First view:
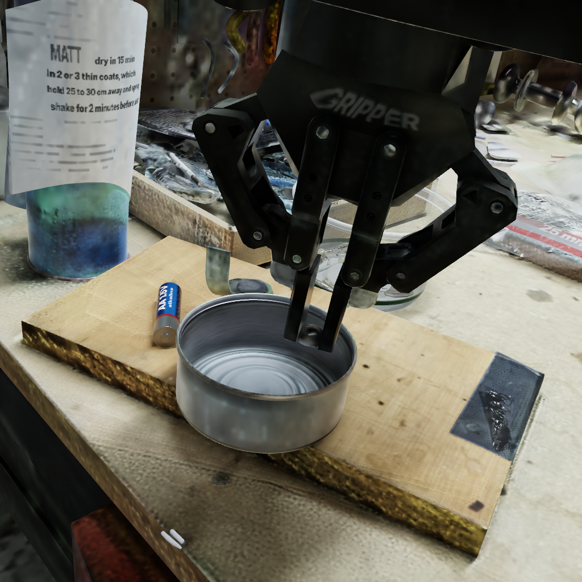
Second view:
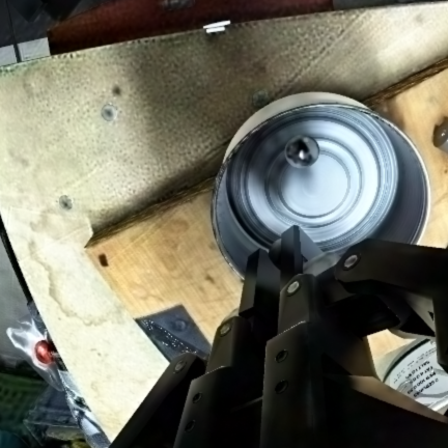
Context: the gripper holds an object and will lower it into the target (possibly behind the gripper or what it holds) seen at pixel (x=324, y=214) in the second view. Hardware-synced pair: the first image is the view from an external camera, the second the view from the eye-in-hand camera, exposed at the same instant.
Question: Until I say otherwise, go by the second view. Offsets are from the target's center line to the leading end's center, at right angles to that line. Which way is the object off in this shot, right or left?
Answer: It's off to the left.
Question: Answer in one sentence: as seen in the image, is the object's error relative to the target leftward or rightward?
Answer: Its error is leftward.
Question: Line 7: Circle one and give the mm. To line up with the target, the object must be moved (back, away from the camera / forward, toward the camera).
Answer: Forward, toward the camera, 9.5 mm
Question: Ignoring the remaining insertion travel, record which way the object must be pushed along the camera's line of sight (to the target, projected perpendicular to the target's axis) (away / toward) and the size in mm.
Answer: Toward, 9.5 mm
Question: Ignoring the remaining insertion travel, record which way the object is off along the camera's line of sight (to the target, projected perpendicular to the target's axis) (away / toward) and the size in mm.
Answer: Away, 9.5 mm
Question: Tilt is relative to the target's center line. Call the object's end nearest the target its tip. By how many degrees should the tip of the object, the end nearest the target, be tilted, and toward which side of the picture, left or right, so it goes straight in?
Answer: 5° to the left
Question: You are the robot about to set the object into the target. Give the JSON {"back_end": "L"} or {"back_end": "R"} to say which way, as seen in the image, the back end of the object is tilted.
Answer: {"back_end": "L"}
